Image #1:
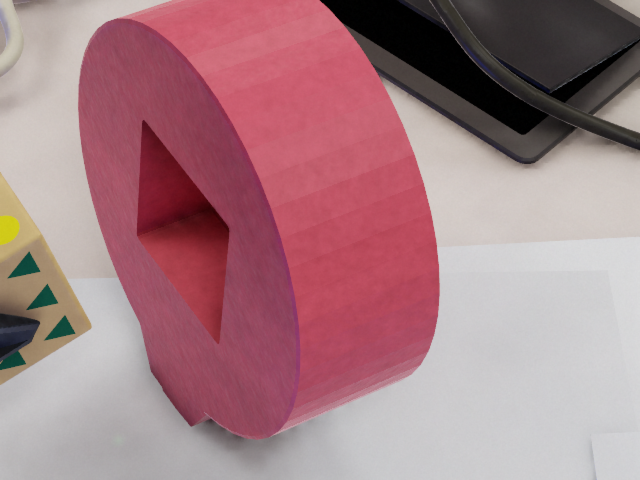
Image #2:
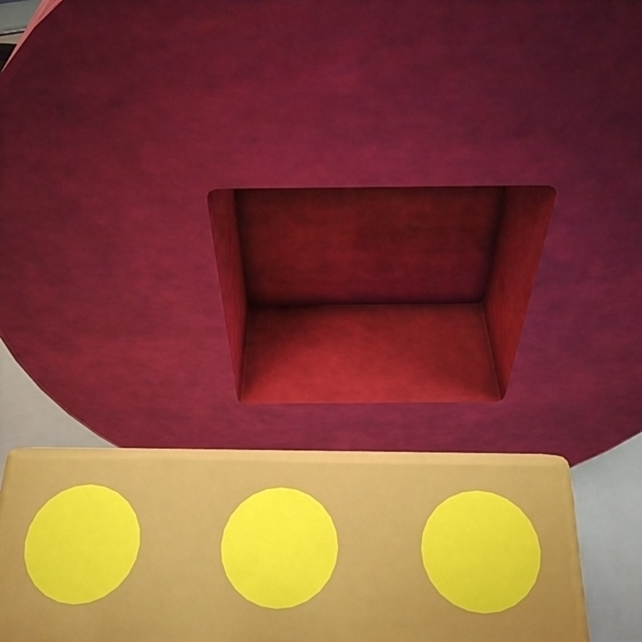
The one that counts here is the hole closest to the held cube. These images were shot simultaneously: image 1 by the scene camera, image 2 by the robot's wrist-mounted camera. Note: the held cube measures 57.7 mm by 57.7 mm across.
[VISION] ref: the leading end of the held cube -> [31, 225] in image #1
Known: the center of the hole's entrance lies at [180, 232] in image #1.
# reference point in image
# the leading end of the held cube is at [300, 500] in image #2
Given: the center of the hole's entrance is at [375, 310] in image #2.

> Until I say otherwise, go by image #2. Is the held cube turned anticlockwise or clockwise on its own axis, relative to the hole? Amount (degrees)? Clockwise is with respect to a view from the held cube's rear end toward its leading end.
0.8° anticlockwise
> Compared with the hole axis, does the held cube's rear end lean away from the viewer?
yes
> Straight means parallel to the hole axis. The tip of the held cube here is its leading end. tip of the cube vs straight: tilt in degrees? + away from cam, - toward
-19.6°
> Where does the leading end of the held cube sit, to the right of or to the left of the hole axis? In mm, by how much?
13 mm left
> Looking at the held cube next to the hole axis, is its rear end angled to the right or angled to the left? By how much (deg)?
1.9° left
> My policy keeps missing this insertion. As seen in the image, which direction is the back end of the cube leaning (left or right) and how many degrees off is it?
Left, 1.9 degrees
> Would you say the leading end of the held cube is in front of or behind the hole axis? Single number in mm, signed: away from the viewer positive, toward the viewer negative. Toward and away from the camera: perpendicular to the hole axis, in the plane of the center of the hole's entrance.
-15
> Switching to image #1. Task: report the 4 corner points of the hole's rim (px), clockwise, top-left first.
[142, 117], [229, 228], [219, 346], [136, 236]
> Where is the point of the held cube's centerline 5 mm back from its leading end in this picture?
[18, 233]
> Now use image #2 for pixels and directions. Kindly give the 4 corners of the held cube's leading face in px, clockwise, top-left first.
[3, 442], [572, 450], [481, 536], [141, 530]
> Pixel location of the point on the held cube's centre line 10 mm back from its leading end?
[297, 578]
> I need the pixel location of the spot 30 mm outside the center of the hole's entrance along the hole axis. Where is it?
[383, 438]
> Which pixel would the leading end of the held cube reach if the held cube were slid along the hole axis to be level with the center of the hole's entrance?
[306, 251]
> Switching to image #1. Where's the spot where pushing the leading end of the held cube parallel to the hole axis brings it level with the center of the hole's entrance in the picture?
[164, 177]
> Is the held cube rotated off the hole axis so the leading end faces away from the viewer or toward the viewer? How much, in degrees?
16.2° toward
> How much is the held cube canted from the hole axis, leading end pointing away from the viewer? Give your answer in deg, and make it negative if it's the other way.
-16.2
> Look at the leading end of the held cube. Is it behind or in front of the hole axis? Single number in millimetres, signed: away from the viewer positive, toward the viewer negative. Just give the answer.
-3
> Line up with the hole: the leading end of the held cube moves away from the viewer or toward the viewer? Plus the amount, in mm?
3 mm away
